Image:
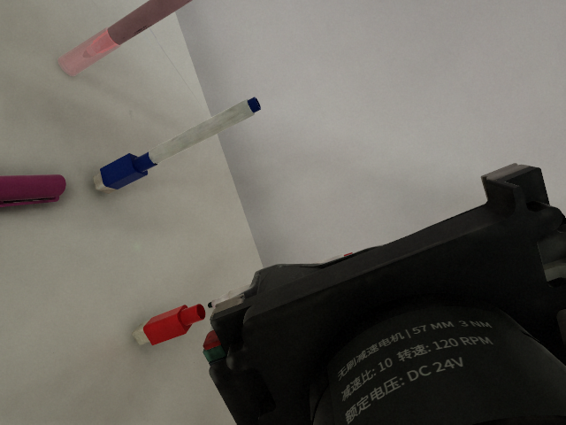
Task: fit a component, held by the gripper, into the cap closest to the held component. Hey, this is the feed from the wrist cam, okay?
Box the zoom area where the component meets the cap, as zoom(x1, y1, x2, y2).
zoom(160, 250, 260, 350)
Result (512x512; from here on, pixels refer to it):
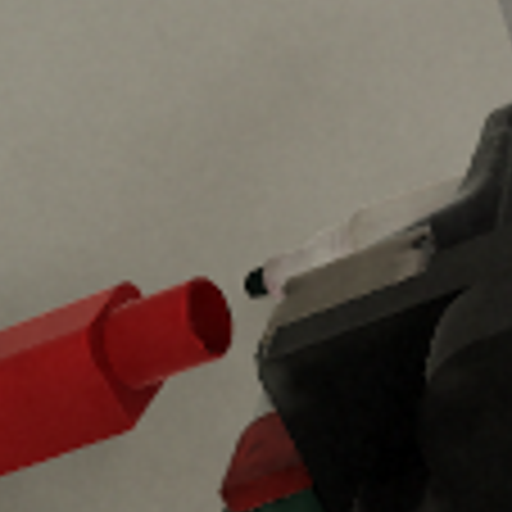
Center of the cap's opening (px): [209, 317]
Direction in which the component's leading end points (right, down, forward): [-0.91, 0.34, 0.25]
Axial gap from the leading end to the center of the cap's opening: 1.7 mm
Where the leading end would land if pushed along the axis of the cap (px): [233, 292]
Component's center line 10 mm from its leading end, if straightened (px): [324, 258]
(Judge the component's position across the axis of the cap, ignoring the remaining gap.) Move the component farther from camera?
No
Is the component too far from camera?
Yes
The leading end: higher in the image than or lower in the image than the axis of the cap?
Higher
